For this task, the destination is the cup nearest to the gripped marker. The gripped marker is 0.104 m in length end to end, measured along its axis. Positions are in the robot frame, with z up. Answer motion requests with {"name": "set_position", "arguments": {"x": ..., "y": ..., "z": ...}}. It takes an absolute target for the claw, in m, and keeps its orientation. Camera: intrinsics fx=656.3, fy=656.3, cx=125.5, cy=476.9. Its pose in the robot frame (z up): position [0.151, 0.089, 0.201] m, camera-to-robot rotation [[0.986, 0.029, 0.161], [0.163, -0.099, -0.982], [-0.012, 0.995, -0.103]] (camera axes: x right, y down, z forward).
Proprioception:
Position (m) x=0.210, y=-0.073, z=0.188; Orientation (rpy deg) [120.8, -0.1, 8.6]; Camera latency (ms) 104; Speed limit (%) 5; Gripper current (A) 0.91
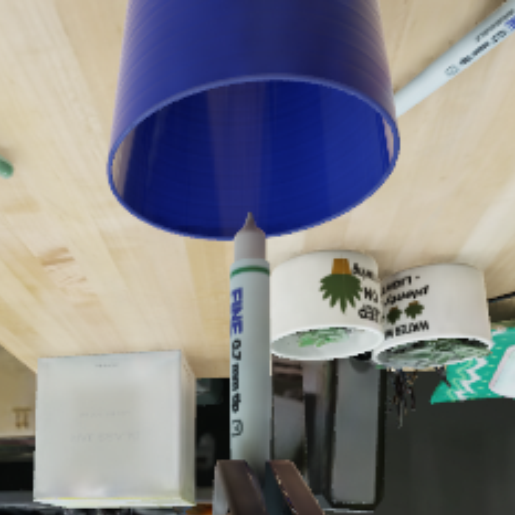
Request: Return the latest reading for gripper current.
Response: 0.91 A

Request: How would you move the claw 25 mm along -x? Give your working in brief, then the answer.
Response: Now at x=0.210, y=-0.073, z=0.188
Move by x=-0.025, y=0.000, z=0.000
x: 0.210 - 0.025 = 0.185
y: -0.073 + 0.000 = -0.073
z: 0.188 + 0.000 = 0.188
Answer: {"name": "set_position", "arguments": {"x": 0.185, "y": -0.073, "z": 0.188}}

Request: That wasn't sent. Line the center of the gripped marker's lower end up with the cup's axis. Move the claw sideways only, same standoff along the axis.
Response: {"name": "set_position", "arguments": {"x": 0.213, "y": -0.084, "z": 0.188}}
